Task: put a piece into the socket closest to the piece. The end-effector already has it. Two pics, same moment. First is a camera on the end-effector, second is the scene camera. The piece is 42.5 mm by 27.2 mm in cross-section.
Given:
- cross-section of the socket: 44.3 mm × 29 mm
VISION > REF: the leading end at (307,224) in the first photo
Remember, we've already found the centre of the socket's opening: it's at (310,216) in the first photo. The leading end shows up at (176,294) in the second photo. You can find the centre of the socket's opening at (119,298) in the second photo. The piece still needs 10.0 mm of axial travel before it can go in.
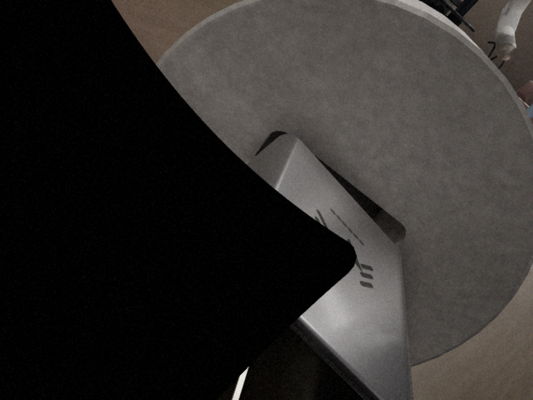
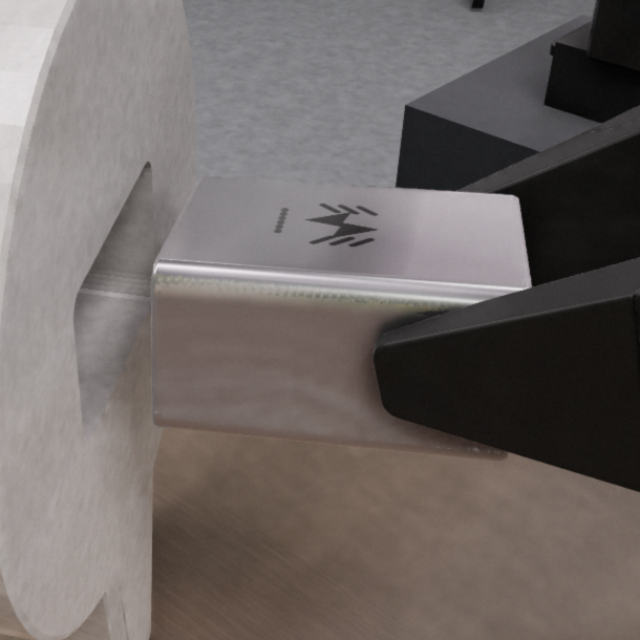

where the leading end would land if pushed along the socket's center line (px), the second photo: (116,286)
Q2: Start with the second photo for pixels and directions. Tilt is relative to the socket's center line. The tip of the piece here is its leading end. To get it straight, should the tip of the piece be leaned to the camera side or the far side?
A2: Lean it 2° to the far side.
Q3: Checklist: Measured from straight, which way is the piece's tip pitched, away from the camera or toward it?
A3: The tip is pitched 2° toward the camera.
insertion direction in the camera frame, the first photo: [0.25, -0.42, 0.87]
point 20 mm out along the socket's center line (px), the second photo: (239,313)
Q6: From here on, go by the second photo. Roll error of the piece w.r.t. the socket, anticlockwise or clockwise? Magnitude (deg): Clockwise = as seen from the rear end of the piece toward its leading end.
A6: 11 degrees clockwise
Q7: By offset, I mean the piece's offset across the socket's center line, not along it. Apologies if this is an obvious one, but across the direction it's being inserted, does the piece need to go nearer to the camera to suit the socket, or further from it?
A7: further
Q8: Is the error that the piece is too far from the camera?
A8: No
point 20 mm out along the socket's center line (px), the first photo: (295,255)
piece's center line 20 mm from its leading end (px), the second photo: (302,304)
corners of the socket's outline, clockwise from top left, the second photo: (151,152), (155,293), (85,453), (71,303)
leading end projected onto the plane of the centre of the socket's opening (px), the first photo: (313,206)
